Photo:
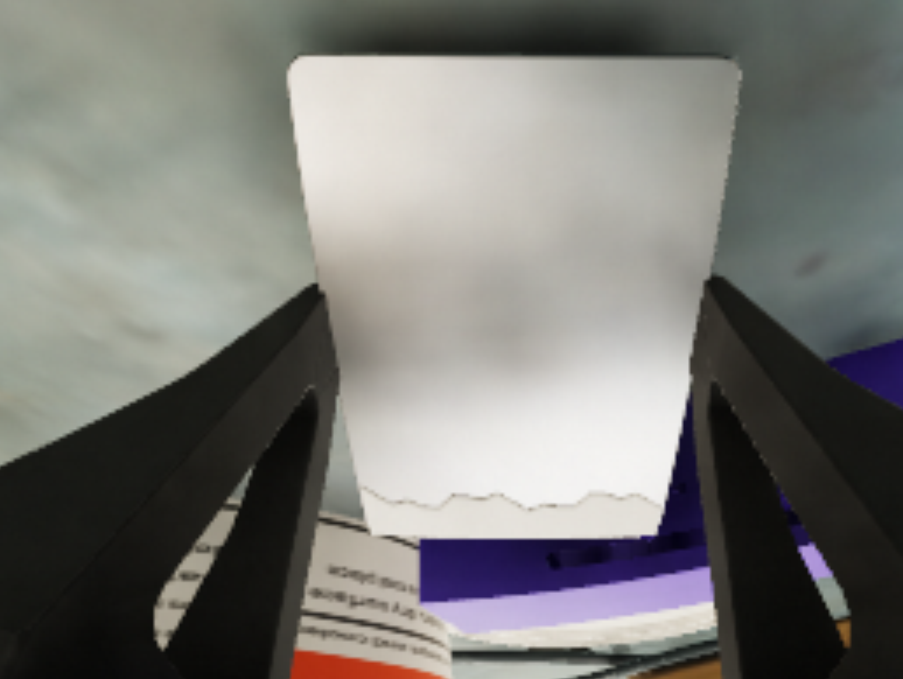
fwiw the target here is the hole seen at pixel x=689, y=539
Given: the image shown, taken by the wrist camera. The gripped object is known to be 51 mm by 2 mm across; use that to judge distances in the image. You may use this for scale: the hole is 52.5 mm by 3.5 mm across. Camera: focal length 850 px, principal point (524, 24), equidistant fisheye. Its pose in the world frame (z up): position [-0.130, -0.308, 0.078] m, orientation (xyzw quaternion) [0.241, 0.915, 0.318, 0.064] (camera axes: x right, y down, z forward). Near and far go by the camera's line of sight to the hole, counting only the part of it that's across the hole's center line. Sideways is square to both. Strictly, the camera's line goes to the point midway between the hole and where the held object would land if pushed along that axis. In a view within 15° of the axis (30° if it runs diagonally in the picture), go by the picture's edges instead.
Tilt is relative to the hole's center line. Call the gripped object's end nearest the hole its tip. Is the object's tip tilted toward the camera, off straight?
Yes.
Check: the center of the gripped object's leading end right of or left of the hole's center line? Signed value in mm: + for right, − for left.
-26.6
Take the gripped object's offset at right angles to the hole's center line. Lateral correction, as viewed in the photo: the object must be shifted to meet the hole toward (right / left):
Right
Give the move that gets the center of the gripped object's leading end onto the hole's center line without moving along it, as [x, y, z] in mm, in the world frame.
[-28.7, 7.9, 2.2]
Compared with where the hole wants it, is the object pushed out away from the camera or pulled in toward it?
Pushed out
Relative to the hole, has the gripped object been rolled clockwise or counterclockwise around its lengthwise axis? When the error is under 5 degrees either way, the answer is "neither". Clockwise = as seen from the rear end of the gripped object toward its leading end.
neither
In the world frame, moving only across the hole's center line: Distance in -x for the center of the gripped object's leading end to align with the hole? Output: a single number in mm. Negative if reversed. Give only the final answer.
28.7
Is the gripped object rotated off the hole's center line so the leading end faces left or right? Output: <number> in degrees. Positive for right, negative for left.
-18.4
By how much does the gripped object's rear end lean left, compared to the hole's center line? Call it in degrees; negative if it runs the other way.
-18.4
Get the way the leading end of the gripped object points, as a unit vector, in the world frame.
[0.48, 0.84, 0.24]
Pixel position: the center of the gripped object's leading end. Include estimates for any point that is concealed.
(513, 535)
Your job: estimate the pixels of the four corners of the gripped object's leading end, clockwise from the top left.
(371, 526), (655, 527), (656, 536), (370, 535)
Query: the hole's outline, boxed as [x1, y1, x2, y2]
[545, 498, 834, 570]
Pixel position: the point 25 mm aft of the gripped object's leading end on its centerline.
(513, 453)
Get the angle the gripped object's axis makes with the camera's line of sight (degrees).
31.8
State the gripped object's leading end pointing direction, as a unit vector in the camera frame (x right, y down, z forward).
[-0.01, 0.92, 0.40]
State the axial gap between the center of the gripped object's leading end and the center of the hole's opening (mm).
9.8
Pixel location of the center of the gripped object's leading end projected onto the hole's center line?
(685, 524)
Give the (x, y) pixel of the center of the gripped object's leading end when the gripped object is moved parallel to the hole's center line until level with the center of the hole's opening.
(526, 550)
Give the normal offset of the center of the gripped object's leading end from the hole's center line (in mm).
29.9
